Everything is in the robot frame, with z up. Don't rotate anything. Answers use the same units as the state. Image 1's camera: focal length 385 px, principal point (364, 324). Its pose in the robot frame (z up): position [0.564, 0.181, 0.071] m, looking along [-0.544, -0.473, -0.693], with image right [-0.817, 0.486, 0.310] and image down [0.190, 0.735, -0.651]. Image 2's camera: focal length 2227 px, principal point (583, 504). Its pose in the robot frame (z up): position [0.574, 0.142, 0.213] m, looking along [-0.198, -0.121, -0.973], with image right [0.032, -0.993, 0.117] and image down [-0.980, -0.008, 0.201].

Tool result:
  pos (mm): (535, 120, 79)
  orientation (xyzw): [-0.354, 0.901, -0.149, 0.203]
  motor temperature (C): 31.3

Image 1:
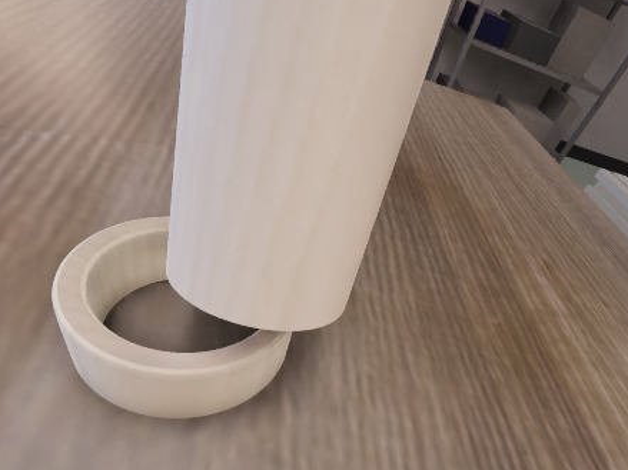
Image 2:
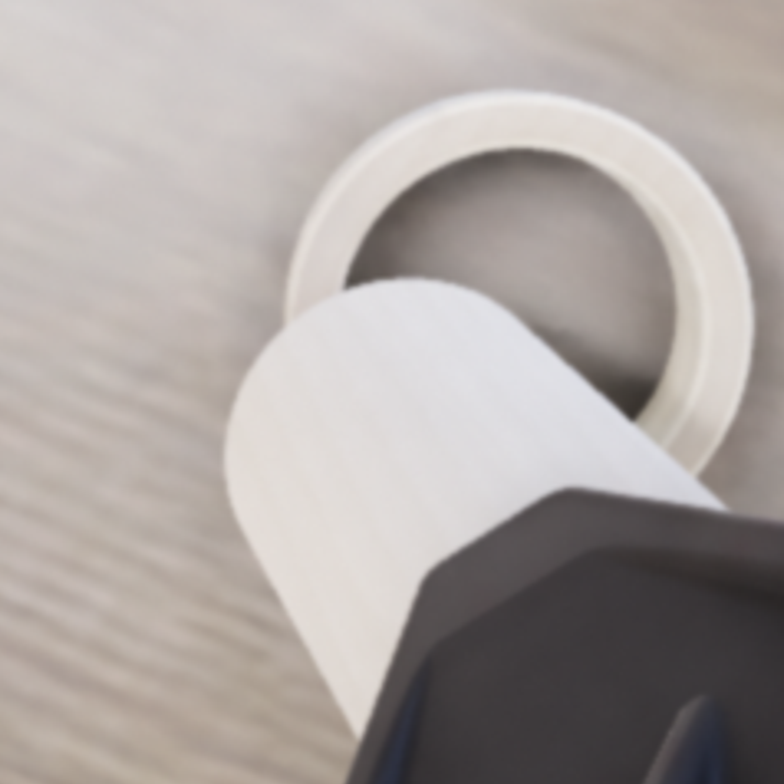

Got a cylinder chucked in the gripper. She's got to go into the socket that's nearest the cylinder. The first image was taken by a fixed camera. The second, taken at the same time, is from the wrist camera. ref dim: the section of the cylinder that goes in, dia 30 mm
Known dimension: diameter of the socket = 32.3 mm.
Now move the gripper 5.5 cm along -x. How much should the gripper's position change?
(-55, 0, 0)
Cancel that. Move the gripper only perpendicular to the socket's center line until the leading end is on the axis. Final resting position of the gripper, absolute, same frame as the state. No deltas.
(544, 109, 79)
